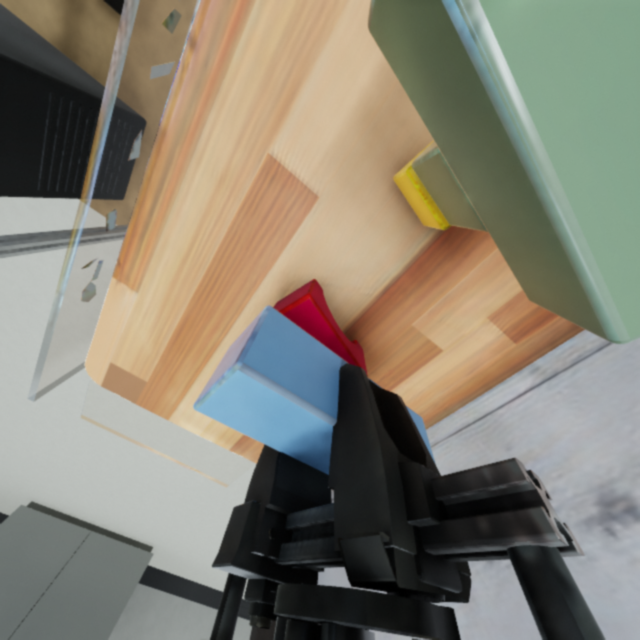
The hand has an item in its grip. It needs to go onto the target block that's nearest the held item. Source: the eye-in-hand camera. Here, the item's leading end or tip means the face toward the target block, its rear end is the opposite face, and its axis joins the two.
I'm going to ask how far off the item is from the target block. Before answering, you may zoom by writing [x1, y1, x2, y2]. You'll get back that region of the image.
[170, 190, 450, 470]
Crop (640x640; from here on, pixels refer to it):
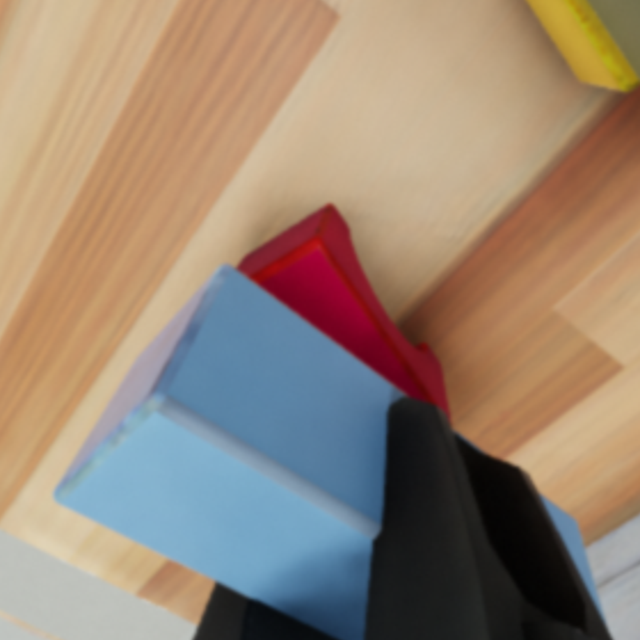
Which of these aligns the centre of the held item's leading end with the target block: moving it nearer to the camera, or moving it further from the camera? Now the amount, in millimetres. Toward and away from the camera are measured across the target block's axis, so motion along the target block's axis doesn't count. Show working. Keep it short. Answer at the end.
Leading end at (373,443), target block at (336,370)
Gap along the axis ≈ 24.4 mm
Pushed straight on, it lands at (376,370)
Its miss has a component of 3.3 px nearer to the camera
Scale that way ≈ 3.54 px/mm
Offset = 3.3 / 3.54 = 0.9 mm
So: further, 0.9 mm
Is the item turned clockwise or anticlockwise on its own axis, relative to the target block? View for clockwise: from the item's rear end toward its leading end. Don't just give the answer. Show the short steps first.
Across its leading end, its midline runs from (177,310) to (520,542)
Matched to the target block, that would run from (220,275) to (477,556)
So it's rolled about 14° anticlockwise
So: anticlockwise
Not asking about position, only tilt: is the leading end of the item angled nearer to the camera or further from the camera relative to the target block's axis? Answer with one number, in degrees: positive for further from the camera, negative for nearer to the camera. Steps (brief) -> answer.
Leading end at (373,443)
20 mm back along its center line: (367,542)
If it were straight, that would be at (370,531)
The difference has a component of 13.2 px further from the camera
At about 4.32 px/mm, that's 13.2 / 4.32 = 3.1 mm
Its rear end leans asin(3.1 / 20) = 9° that way, so its leading end points nearer to the camera
So: -9
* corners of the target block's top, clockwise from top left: (207,304), (319,235), (455,430), (350,476)
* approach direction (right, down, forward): [0.08, -0.44, 0.89]
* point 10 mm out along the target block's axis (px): (332,396)
